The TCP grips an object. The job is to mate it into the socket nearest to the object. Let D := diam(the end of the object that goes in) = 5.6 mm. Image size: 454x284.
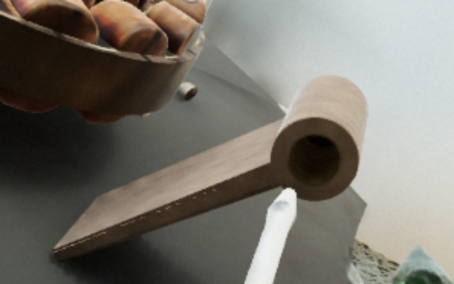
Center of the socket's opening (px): [314, 160]
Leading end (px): [288, 195]
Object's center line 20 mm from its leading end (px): [277, 230]
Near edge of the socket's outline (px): [322, 136]
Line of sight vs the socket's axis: 17 deg
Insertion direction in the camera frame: [0.26, -0.39, 0.88]
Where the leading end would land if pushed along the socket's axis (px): [293, 183]
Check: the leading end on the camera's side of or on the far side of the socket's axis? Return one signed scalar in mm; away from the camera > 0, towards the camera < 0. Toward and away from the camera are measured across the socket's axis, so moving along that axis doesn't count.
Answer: +6.2
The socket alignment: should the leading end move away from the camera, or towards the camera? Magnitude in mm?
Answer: 6.2 mm towards
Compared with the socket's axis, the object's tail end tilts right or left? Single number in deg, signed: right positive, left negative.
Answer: 0
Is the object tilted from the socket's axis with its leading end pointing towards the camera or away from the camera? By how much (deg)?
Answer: 1 deg towards
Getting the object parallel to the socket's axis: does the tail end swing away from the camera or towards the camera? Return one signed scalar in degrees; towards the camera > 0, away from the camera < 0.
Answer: +1
